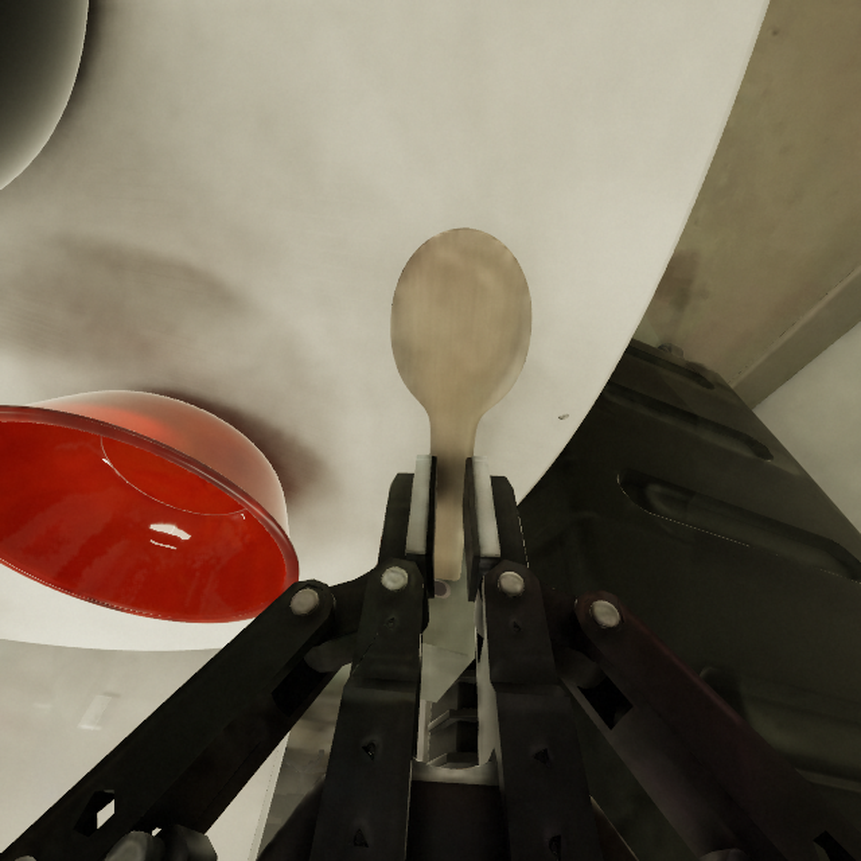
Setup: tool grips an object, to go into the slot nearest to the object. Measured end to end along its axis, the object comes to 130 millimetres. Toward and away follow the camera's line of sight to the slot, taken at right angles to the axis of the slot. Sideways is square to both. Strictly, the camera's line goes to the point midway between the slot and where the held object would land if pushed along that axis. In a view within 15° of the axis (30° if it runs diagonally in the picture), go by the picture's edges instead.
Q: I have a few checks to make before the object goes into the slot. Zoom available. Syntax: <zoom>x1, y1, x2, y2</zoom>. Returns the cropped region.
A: <zoom>390, 480, 530, 620</zoom>
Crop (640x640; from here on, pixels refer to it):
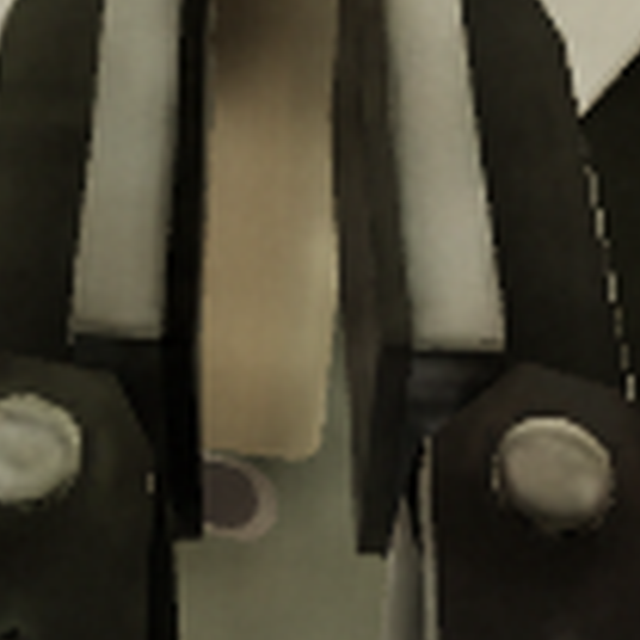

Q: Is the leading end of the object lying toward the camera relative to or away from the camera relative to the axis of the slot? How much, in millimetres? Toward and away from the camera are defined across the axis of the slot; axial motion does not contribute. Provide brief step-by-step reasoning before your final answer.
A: Leading end at (242, 435), slot at (176, 483)
Gap along the axis ≈ 2.0 mm
Pushed straight in, it lands at (236, 447)
Its miss has a component of 61.7 px away from the camera
Scale that way ≈ 10.04 px/mm
Offset = 61.7 / 10.04 = 6.1 mm
So: away, 6.1 mm
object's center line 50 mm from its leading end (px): (265, 63)
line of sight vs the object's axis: 30 degrees
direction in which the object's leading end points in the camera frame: [-0.01, 0.77, 0.63]
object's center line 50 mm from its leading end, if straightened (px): (425, 89)
